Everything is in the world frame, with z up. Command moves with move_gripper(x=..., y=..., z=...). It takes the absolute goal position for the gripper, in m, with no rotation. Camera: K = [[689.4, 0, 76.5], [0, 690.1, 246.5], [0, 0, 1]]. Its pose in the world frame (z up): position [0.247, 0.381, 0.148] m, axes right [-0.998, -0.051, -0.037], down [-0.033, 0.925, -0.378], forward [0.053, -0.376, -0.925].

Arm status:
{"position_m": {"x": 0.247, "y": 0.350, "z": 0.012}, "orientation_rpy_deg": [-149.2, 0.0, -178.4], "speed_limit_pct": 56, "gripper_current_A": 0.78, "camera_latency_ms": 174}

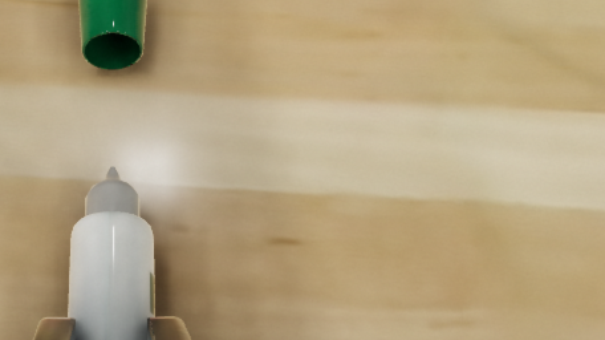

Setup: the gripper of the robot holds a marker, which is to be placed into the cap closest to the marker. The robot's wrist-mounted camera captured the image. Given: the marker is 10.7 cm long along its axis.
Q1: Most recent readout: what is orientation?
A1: [-149.2, 0.0, -178.4]
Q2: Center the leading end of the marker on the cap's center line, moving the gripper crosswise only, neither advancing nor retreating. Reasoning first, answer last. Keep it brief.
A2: Now at {"x": 0.247, "y": 0.350, "z": 0.012}
Move by {"x": 0.000, "y": 0.000, "z": -0.002}
x: 0.247 + 0.000 = 0.247
y: 0.350 + 0.000 = 0.350
z: 0.012 - 0.002 = 0.010
So: move_gripper(x=0.247, y=0.350, z=0.010)
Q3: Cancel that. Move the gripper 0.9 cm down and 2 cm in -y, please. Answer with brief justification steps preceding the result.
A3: Now at {"x": 0.247, "y": 0.350, "z": 0.012}
Move by {"x": 0.000, "y": -0.020, "z": -0.009}
x: 0.247 + 0.000 = 0.247
y: 0.350 - 0.020 = 0.330
z: 0.012 - 0.009 = 0.003
So: move_gripper(x=0.247, y=0.330, z=0.003)
